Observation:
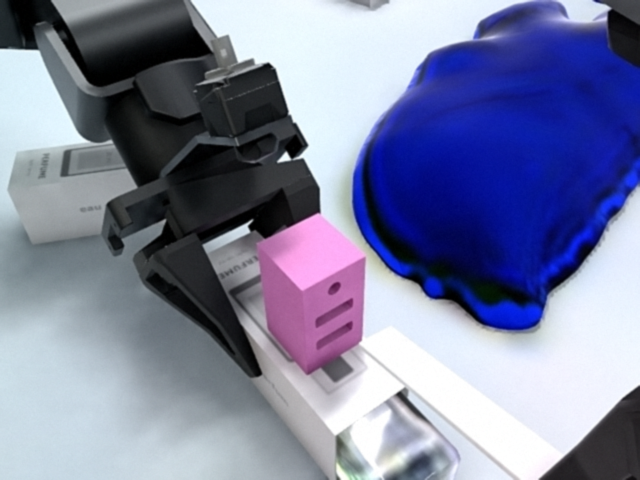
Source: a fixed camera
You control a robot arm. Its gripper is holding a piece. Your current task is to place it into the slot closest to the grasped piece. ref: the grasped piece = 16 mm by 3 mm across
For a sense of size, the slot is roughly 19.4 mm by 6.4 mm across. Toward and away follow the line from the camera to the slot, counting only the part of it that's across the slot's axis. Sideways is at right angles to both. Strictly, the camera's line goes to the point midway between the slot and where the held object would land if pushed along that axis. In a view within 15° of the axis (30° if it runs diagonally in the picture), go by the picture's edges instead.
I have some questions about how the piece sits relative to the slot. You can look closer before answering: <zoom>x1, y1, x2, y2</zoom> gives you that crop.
<zoom>270, 240, 500, 470</zoom>
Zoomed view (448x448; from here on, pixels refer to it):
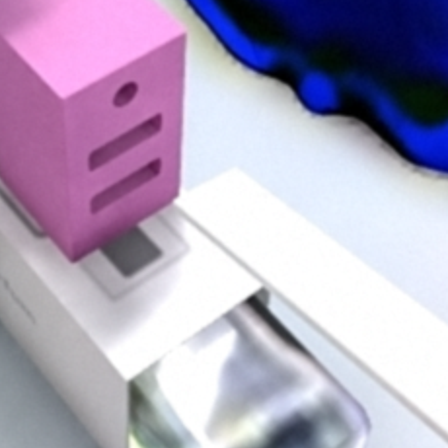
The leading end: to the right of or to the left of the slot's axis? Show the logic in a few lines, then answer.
Leading end at (205, 188), slot at (125, 142)
Gap along the axis ≈ 19.9 mm
Pushed straight in, it lands at (144, 128)
Its miss has a component of 22.9 px right
Scale that way ≈ 4.73 px/mm
Offset = 22.9 / 4.73 = 4.8 mm
=> right
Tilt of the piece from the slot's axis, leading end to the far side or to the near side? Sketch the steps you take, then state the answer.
If it were straight, the piece would be seen about 63° from end-on
It's seen about 46° from end-on
Its back end leans 63 - 46 = 17° to the near side, so its leading end points to the far side
=> far side
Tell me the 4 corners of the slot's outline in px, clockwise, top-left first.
(88, 153), (162, 111), (161, 130), (88, 173)
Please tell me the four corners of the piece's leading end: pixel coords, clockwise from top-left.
(171, 199), (236, 166), (237, 178), (173, 211)
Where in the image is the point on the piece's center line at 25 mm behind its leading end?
(282, 250)
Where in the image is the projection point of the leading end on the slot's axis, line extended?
(185, 203)
